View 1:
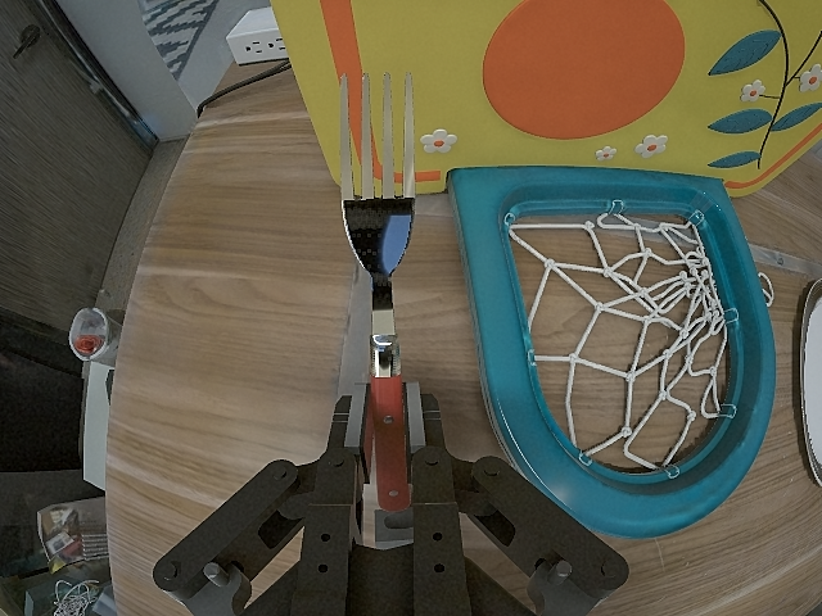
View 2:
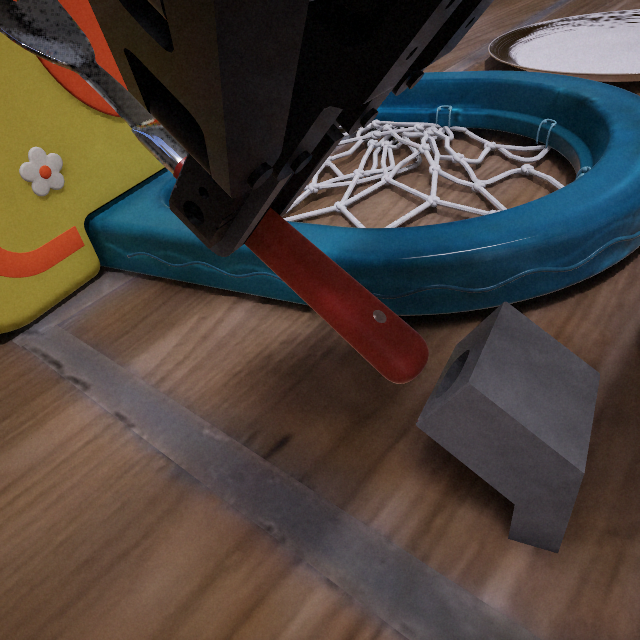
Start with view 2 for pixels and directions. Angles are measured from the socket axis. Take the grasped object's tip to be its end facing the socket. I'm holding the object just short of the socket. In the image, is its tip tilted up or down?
Down

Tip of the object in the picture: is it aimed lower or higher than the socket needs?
lower

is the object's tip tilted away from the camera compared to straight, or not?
yes

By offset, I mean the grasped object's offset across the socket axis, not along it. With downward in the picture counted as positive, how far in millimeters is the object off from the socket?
+5.0 mm

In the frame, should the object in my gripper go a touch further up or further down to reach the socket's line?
up
